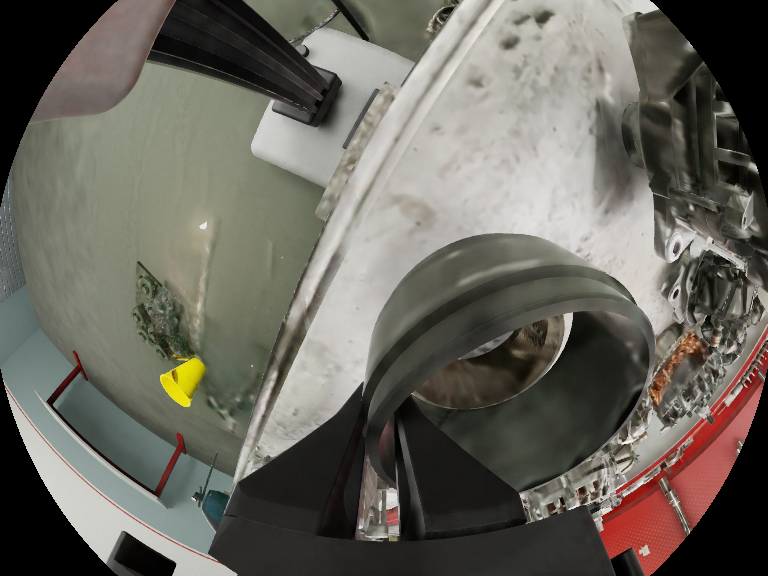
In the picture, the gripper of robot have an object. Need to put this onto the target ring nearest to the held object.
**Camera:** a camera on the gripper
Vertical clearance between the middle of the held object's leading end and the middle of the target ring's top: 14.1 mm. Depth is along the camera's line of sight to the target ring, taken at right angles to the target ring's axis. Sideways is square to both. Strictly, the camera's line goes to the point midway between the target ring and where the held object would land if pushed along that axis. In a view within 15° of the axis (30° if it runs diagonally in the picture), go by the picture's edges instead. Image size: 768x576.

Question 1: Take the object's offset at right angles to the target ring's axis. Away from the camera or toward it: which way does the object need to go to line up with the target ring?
away

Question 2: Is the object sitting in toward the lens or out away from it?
in

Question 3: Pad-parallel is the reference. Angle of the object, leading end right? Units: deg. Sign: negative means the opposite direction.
1.5

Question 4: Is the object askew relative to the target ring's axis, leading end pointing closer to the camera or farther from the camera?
Farther

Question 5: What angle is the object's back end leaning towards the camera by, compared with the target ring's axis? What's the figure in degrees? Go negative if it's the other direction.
3.8

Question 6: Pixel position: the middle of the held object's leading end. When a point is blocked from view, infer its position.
[487, 342]

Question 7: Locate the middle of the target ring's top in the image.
[487, 358]

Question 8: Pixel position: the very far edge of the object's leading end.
[510, 402]

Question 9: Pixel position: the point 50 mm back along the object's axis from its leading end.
[519, 414]

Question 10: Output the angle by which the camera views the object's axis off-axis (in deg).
39.9 deg

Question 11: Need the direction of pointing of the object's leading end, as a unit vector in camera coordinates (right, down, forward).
[0.04, -0.40, 0.91]

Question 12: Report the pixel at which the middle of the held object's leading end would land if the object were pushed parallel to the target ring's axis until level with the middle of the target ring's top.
[480, 326]
